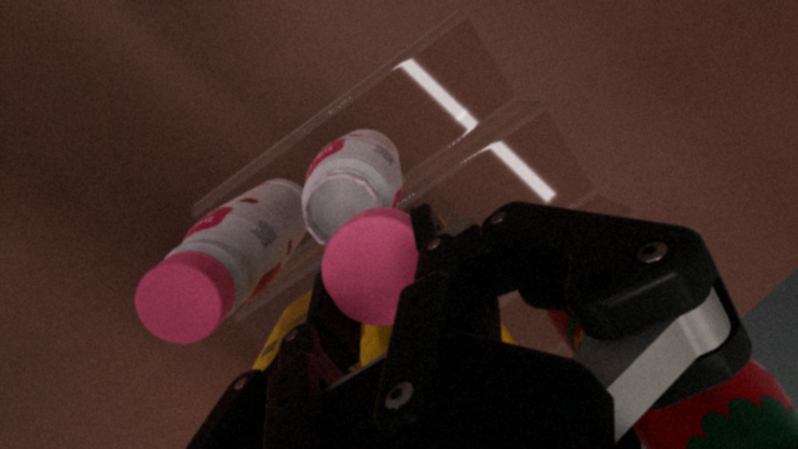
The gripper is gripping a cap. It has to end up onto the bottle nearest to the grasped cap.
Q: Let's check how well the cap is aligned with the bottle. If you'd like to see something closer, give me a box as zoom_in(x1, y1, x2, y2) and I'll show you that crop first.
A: zoom_in(230, 139, 540, 449)
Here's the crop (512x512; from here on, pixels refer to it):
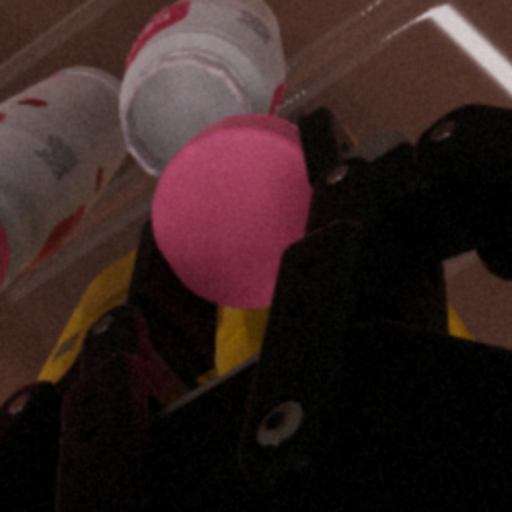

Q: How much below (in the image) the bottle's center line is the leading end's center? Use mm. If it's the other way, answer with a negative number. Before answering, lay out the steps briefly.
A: Leading end at x=254, y=198, bottle at x=184, y=123
Gap along the axis ≈ 30.6 mm
Pushed straight on, it lands at x=256, y=163
Its miss has a component of 40.9 px toward the bottom of the picture
Scale that way ≈ 3.68 px/mm
Offset = 40.9 / 3.68 = 11.1 mm
So: 11.1

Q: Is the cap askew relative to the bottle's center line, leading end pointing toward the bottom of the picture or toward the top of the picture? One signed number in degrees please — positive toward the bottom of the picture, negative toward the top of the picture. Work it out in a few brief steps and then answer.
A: Leading end at x=254, y=198
10 mm back along its center line: x=248, y=210
If it were straight, that would be at x=254, y=212
The difference has a component of 2.6 px toward the top of the picture
At about 4.41 px/mm, that's 2.6 / 4.41 = 0.6 mm
Its tail end leans asin(0.6 / 10) = 3° that way, so its leading end points toward the bottom of the picture
So: 3

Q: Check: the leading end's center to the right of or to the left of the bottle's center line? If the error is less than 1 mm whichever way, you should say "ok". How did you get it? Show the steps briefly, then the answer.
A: Leading end at x=254, y=198, bottle at x=184, y=123
Gap along the axis ≈ 30.6 mm
Pushed straight on, it lands at x=256, y=163
Its miss has a component of 71.2 px to the right
Scale that way ≈ 3.79 px/mm
Offset = 71.2 / 3.79 = 18.8 mm
So: Right

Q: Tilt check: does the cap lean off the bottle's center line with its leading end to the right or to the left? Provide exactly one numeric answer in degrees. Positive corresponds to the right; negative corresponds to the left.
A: 6
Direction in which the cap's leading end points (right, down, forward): [0.10, -0.18, 0.98]
